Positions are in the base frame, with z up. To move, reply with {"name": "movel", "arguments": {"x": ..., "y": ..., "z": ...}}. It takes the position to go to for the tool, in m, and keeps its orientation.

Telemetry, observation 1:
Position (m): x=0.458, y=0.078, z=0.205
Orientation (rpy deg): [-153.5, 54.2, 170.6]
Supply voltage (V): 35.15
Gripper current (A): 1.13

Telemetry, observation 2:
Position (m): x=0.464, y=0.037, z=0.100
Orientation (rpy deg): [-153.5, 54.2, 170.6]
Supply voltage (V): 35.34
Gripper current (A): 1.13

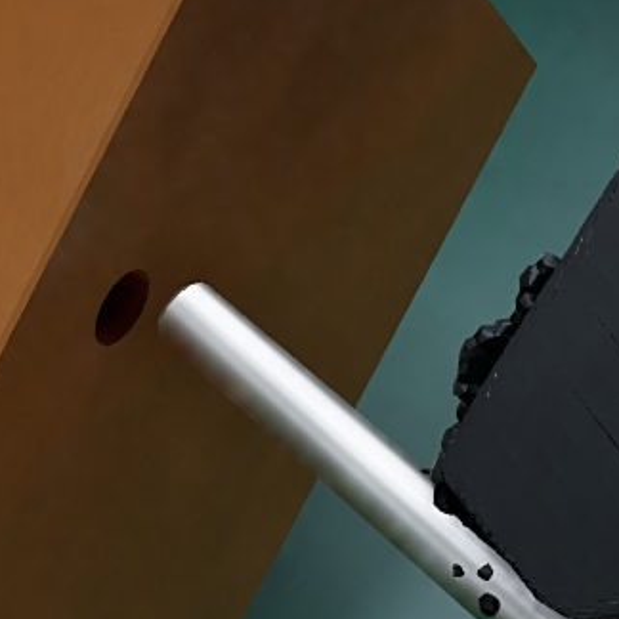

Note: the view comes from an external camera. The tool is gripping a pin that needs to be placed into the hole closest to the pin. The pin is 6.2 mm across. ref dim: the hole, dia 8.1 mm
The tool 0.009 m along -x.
{"name": "movel", "arguments": {"x": 0.455, "y": 0.037, "z": 0.100}}
